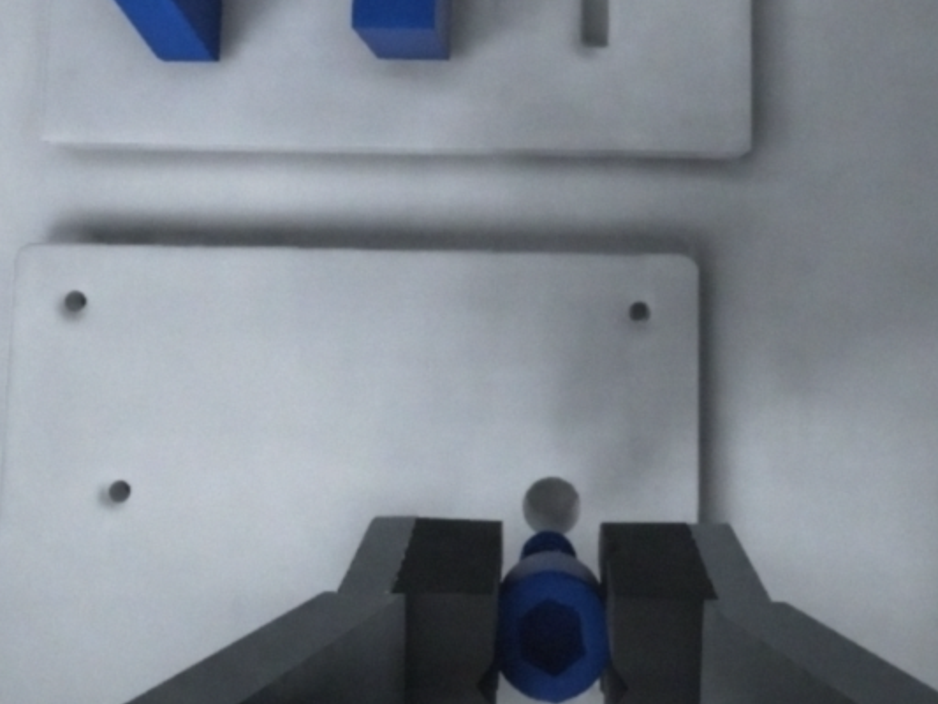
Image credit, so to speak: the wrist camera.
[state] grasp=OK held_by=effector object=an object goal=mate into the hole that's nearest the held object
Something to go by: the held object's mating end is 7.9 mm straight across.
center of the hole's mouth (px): (552, 506)
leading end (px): (548, 560)
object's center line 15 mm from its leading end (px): (549, 595)
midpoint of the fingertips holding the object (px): (549, 572)
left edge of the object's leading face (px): (519, 560)
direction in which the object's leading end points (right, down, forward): [0.01, 0.19, 0.98]
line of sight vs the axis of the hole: 18°
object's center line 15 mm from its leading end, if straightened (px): (548, 612)
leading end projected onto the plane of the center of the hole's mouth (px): (548, 530)
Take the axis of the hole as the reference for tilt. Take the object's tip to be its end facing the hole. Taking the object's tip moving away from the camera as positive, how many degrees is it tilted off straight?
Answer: 7°
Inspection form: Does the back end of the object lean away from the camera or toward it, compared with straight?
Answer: The back end leans 7° toward the camera.
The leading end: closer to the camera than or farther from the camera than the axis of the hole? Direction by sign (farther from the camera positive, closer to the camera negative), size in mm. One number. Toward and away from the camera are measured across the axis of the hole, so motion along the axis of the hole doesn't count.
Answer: 3.5
